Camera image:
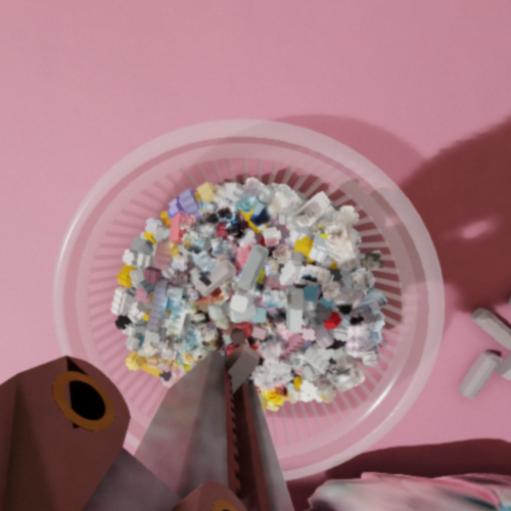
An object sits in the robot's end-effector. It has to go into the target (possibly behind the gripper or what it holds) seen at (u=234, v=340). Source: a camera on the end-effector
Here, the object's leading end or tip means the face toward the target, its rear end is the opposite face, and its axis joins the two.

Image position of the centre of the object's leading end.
[229, 370]
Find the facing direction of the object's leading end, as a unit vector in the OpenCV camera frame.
[0.07, -0.31, 0.95]
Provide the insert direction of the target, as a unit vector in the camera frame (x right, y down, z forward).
[0.12, -0.37, 0.92]
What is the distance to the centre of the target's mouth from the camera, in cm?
13.6 cm
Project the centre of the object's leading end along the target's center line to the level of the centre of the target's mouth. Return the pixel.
[238, 323]
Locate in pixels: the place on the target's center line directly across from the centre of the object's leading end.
[225, 392]
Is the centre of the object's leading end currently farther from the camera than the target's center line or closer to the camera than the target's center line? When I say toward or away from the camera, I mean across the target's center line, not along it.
Closer
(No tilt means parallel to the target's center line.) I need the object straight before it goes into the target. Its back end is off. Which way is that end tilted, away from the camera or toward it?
Toward the camera.
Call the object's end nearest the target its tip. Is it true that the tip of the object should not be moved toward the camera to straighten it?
No
